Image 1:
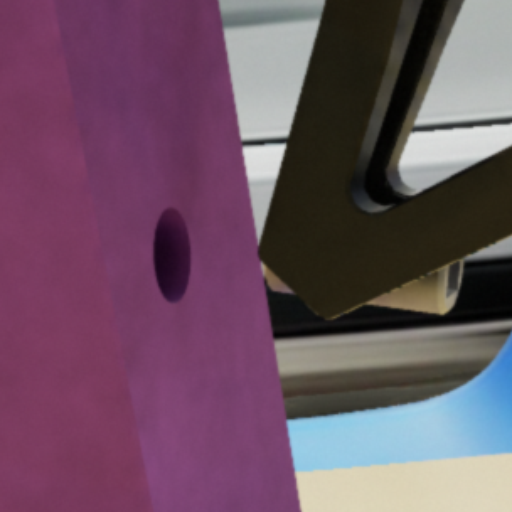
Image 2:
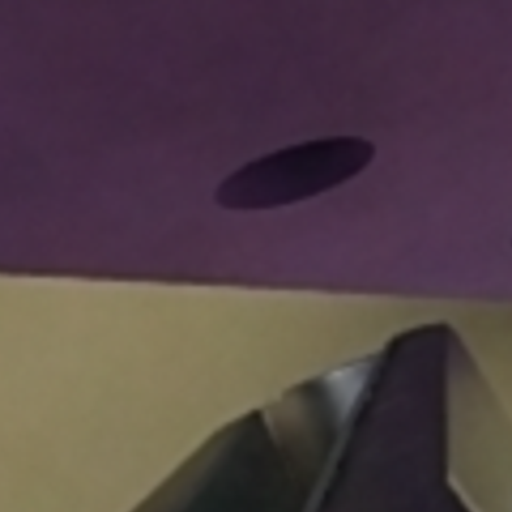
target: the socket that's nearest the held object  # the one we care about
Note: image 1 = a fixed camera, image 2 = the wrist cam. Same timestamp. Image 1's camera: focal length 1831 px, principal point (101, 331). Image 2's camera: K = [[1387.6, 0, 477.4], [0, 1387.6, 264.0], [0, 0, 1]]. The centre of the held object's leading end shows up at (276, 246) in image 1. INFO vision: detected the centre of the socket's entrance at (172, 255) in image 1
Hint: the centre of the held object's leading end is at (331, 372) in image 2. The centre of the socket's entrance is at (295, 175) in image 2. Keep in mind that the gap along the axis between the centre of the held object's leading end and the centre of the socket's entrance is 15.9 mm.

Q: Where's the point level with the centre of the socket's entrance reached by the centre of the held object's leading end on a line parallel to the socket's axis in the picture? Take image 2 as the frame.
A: (267, 182)
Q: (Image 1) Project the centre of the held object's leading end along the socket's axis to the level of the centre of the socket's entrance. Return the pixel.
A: (166, 250)
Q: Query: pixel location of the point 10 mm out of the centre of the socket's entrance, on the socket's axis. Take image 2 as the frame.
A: (335, 292)
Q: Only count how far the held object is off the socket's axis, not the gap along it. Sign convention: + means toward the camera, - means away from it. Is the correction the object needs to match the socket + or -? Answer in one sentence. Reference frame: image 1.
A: The correction is -.
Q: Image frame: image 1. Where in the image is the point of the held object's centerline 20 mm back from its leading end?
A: (423, 265)
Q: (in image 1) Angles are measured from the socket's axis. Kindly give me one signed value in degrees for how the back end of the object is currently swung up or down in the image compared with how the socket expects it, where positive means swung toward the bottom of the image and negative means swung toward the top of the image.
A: +9°
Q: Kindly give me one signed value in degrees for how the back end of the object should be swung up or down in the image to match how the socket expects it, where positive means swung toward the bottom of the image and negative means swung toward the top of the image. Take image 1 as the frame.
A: -9°
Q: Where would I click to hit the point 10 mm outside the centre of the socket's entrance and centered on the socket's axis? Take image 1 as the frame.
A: (240, 253)
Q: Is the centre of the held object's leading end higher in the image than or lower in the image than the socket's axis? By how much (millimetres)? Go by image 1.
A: higher, 1 mm
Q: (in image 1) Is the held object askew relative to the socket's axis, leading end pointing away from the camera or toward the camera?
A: toward
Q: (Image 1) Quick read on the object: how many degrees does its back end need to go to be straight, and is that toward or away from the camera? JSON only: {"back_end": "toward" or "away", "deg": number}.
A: {"back_end": "toward", "deg": 2}
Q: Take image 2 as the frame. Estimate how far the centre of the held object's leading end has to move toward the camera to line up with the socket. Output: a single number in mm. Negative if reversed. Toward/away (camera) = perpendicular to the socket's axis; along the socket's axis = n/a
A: 0
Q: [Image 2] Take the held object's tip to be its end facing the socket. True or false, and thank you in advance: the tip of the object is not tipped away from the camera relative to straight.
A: True
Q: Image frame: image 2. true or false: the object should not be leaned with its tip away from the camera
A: false
